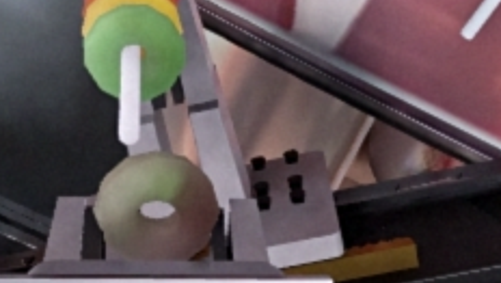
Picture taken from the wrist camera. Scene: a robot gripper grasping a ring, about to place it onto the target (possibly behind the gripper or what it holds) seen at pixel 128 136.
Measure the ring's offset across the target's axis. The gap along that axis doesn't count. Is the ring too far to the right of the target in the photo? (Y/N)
Y
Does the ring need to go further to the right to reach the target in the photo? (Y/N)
N
